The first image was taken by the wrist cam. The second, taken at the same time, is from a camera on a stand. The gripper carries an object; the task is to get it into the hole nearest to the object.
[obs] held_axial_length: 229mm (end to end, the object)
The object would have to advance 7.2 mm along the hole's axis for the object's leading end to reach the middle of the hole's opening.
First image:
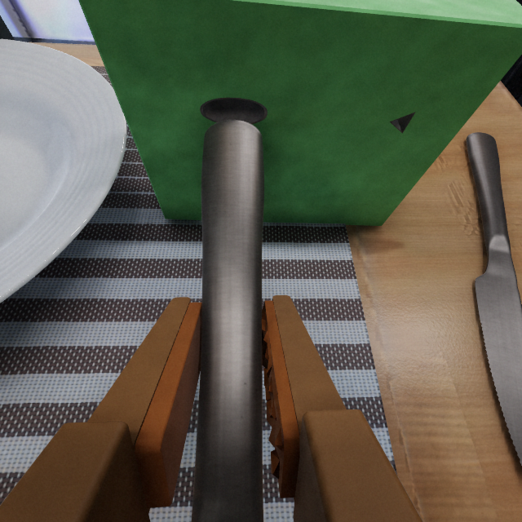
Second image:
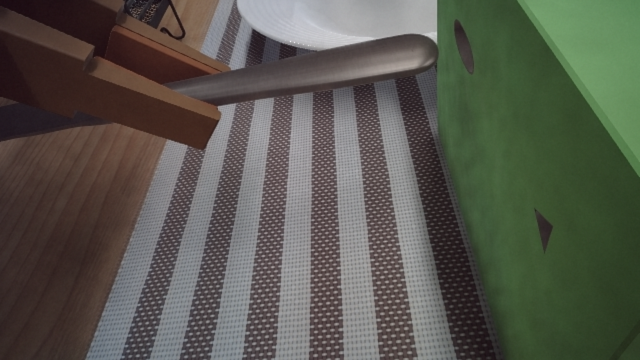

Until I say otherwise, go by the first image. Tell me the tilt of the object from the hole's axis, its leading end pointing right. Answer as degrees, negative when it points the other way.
-1

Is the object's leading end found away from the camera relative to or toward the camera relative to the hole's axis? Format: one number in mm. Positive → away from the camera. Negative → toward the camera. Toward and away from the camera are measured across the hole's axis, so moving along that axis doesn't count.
-1
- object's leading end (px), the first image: (234,122)
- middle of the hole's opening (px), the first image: (234,111)
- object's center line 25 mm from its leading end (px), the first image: (232,174)
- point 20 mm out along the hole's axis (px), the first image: (232,149)
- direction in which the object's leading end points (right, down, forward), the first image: [-0.03, -0.88, 0.47]
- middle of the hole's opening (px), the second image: (463,45)
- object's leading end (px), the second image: (437,48)
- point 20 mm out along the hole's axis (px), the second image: (393,58)
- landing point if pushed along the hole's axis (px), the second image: (463,44)
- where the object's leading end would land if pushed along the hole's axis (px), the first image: (234,110)
